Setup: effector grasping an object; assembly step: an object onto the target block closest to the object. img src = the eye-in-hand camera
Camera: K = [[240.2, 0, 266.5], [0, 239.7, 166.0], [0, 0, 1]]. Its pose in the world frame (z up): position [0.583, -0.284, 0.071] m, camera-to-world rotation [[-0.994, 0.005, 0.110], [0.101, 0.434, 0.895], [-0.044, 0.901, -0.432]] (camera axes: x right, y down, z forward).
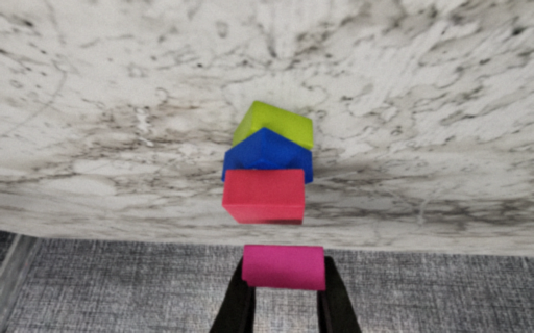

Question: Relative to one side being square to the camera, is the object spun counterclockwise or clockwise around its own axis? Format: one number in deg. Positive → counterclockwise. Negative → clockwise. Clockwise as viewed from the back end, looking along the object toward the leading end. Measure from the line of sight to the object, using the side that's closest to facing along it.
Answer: 7.4
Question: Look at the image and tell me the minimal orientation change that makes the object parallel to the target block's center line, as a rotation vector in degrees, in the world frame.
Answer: [4, 0, 0]
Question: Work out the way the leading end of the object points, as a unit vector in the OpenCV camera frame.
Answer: [0.04, -0.93, 0.37]
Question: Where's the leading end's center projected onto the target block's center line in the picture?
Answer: (265, 243)
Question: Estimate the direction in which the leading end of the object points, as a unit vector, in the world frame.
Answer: [0.00, -0.07, -1.00]
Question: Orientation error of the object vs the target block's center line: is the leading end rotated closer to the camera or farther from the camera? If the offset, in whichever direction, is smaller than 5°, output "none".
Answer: none
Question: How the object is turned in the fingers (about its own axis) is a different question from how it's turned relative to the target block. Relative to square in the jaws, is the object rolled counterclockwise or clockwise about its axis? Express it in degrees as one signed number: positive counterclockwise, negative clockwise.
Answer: 5.9
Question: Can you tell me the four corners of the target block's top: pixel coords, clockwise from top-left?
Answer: (220, 206), (305, 207), (302, 225), (237, 223)
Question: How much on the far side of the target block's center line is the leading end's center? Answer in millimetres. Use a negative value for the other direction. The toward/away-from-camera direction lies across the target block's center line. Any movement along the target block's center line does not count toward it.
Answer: 8.8
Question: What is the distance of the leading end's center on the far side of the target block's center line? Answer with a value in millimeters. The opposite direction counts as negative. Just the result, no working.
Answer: 8.8
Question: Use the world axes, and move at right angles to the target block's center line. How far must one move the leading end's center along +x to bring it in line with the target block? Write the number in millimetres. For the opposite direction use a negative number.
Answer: 8.5
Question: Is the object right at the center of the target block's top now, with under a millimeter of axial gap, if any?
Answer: No
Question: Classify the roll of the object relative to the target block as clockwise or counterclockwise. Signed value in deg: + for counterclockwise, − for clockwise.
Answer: 5.9
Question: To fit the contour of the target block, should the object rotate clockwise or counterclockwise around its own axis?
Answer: Clockwise
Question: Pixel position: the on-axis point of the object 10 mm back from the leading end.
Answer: (287, 273)
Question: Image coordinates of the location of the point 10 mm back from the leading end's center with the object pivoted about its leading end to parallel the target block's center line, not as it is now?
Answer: (287, 273)
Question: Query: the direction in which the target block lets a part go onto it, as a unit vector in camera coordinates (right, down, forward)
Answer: [0.04, -0.90, 0.43]
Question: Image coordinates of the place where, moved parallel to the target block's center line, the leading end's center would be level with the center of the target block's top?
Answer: (287, 222)
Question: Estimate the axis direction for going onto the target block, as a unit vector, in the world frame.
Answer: [0.00, 0.00, -1.00]
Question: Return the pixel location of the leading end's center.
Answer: (287, 247)
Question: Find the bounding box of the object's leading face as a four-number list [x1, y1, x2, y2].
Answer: [243, 244, 323, 250]
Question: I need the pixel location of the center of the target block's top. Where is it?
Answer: (266, 216)
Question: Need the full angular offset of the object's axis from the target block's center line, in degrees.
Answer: 3.7°
